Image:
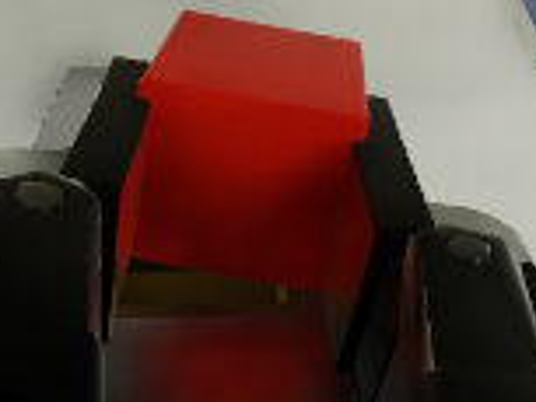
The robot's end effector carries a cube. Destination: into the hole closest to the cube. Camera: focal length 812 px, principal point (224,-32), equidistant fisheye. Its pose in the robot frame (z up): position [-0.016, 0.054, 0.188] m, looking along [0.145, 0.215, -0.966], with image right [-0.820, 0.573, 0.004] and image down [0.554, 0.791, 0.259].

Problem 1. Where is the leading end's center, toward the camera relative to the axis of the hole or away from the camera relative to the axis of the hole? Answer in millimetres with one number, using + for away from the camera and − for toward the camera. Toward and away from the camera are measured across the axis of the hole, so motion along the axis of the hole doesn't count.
-2.0
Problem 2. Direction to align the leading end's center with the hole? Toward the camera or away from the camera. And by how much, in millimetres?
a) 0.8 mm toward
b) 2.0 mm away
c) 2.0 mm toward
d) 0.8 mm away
b
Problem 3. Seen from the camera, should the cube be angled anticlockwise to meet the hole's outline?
Yes
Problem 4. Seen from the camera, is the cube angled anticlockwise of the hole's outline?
No
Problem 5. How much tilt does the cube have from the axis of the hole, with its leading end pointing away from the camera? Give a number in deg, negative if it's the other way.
1
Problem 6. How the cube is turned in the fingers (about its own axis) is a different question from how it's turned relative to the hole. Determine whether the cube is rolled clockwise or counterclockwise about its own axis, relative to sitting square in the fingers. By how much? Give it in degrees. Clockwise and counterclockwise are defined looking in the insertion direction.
6 degrees clockwise
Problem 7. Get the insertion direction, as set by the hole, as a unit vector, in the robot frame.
[0.55, 0.83, 0.00]
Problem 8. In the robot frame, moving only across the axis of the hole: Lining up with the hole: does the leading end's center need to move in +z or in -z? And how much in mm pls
1.7 mm -z
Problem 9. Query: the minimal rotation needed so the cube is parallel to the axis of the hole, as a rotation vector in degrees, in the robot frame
[0, 0, 10]
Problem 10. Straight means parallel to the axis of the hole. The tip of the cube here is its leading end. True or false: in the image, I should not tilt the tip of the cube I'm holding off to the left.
True
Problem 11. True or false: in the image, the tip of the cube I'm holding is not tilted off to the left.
False
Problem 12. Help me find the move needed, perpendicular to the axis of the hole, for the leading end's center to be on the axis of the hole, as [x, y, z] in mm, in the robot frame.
[6.5, -4.3, -1.7]
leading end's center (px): (234,222)
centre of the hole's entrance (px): (186,245)
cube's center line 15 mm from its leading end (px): (250,139)
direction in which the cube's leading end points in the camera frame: [-0.15, 0.95, 0.26]
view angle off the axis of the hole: 56 degrees
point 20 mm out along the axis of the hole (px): (180,136)
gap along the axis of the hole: 5.4 mm
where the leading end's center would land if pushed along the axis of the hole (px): (235,250)
